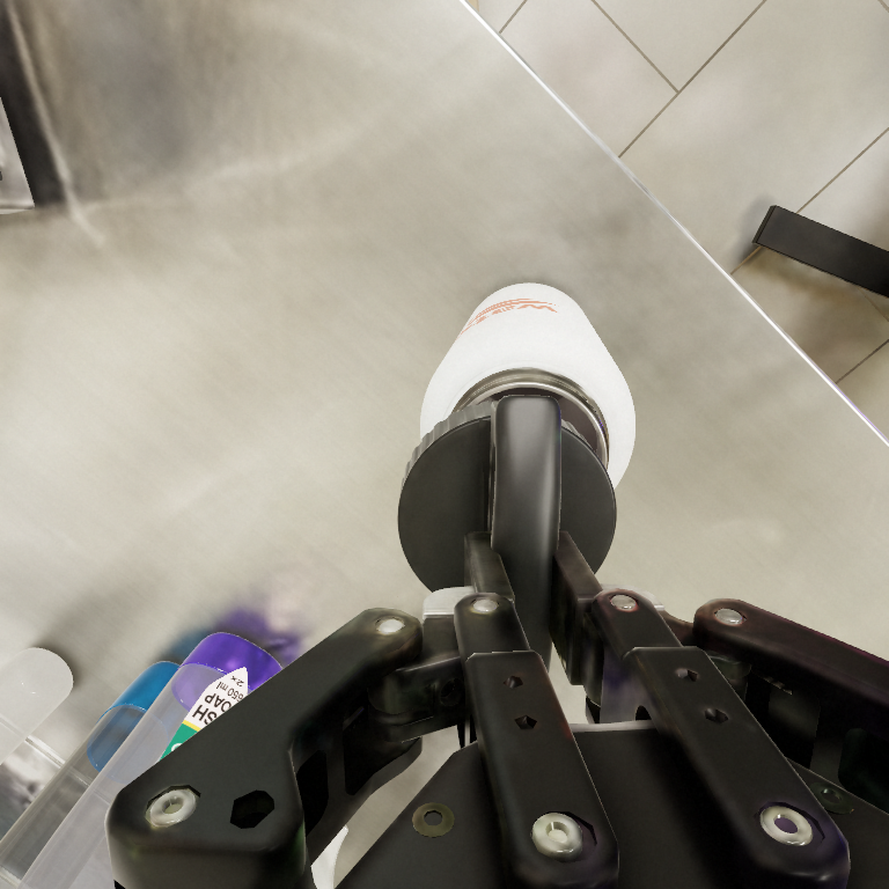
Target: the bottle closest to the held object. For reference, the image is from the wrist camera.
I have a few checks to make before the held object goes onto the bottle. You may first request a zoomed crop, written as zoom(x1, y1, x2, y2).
zoom(310, 310, 700, 700)
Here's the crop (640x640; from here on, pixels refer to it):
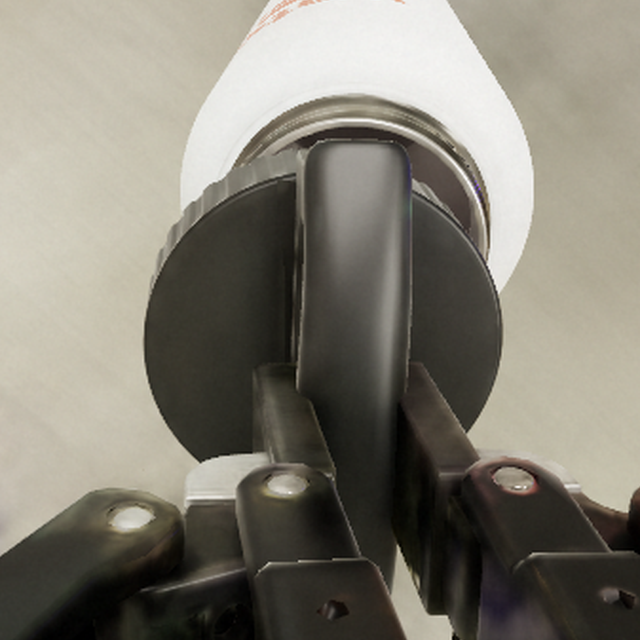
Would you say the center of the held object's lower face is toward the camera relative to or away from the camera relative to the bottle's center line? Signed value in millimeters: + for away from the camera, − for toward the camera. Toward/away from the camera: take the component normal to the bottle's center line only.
6.1
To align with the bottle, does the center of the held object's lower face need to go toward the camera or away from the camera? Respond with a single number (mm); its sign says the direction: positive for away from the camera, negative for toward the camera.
-6.1
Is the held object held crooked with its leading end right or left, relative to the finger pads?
right
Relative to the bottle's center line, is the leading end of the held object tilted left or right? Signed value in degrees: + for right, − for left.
-7
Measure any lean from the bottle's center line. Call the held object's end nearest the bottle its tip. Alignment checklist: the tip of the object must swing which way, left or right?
right
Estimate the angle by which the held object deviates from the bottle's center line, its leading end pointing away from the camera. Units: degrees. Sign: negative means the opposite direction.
3
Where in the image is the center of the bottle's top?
(352, 247)
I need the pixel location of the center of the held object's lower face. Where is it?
(313, 309)
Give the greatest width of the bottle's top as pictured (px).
268
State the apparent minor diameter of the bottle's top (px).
248
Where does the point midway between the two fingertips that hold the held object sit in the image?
(335, 417)
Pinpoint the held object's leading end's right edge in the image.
(478, 313)
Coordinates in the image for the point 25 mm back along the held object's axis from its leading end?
(326, 356)
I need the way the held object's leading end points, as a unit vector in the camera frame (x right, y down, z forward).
[-0.01, -0.27, 0.96]
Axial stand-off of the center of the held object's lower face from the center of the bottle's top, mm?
21.8 mm
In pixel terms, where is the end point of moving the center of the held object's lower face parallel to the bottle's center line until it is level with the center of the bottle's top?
(317, 271)
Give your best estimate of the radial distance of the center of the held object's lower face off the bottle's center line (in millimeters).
9.6
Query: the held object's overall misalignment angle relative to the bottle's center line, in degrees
8
